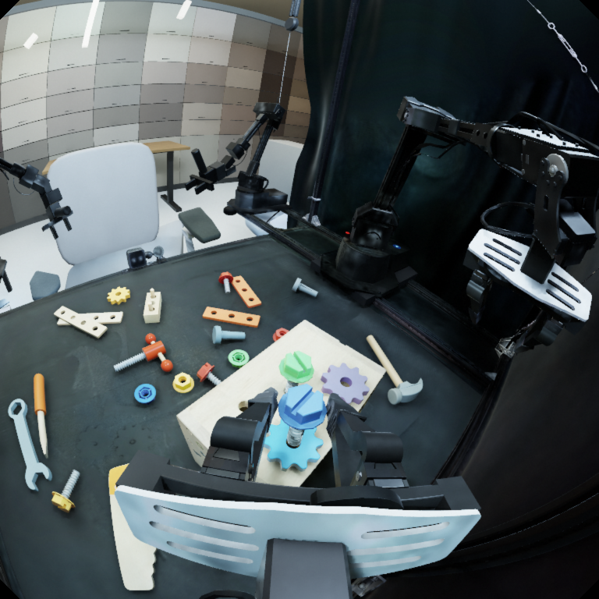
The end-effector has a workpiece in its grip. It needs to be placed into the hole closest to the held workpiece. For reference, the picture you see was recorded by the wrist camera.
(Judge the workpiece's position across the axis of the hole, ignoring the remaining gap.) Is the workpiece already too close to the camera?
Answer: Yes

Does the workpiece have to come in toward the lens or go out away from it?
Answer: out

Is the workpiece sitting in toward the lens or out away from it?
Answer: in

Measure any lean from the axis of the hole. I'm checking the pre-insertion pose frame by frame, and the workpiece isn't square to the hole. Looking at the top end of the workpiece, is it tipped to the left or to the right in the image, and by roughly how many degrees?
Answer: To the left, about 2°

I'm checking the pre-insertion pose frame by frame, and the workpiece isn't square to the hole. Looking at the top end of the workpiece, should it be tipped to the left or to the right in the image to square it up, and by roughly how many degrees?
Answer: To the right, about 2°

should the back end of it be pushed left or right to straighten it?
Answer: right

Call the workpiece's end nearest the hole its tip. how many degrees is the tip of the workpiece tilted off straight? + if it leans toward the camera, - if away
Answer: +3°
